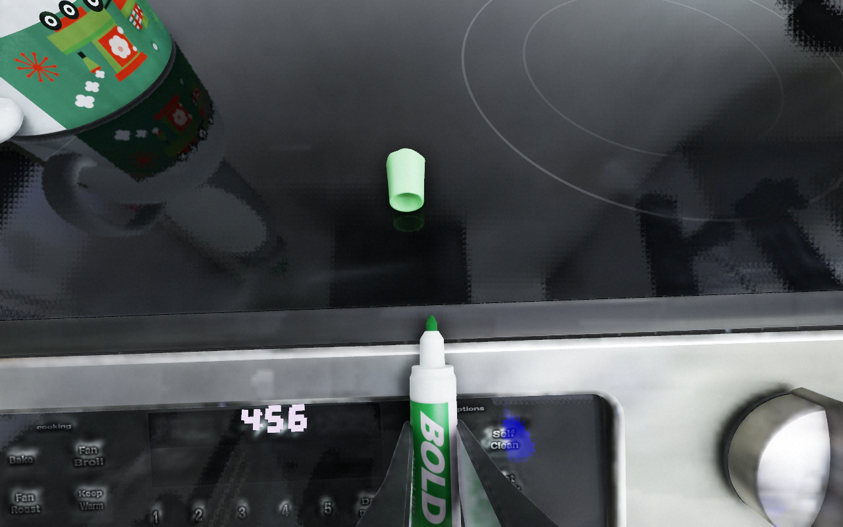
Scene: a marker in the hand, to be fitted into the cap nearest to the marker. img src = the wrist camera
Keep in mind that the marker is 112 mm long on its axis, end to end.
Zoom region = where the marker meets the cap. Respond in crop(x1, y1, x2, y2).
crop(300, 140, 620, 460)
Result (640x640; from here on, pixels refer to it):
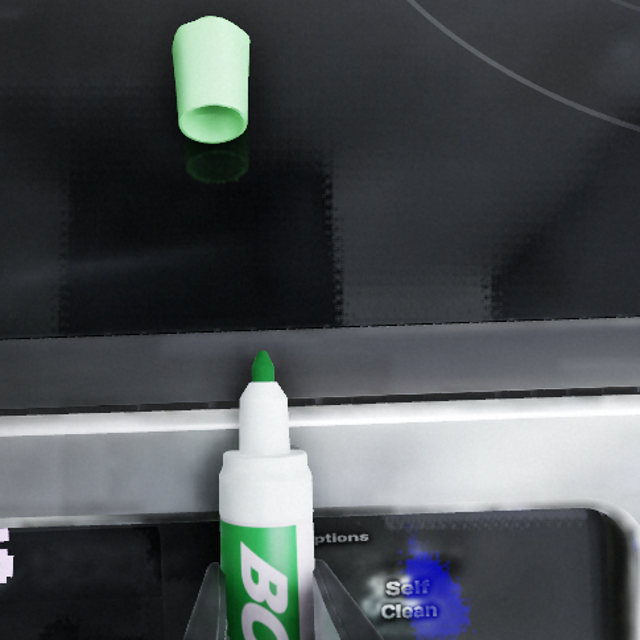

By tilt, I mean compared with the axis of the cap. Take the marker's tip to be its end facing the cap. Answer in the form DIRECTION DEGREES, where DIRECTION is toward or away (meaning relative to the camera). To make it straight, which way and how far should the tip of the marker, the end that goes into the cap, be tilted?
away 12.5

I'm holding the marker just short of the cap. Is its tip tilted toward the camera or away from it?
Toward the camera.

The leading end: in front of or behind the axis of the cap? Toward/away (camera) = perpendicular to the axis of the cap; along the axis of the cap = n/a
Behind

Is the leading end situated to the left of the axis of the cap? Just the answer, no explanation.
No

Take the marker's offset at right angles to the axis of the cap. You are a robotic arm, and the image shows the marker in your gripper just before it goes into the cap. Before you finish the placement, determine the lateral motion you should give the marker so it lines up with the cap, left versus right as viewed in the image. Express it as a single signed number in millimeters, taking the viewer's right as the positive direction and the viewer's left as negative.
-8.1 mm

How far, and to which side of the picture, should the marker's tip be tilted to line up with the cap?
1.7° to the left

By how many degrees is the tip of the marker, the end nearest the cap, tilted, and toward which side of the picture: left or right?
1.7° to the right

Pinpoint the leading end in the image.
(262, 350)

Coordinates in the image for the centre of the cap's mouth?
(213, 124)

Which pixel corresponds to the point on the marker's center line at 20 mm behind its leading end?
(264, 457)

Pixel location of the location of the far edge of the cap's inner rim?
(214, 141)

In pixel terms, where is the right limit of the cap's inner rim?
(244, 123)

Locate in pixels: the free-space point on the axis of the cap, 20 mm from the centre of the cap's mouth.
(215, 201)

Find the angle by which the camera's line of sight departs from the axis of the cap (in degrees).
54.9

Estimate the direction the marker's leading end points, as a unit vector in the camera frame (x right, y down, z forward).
[-0.02, -0.98, 0.20]

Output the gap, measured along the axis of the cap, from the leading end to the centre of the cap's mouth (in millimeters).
52.7

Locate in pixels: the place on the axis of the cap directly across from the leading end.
(220, 350)

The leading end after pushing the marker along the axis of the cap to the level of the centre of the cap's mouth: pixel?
(248, 126)
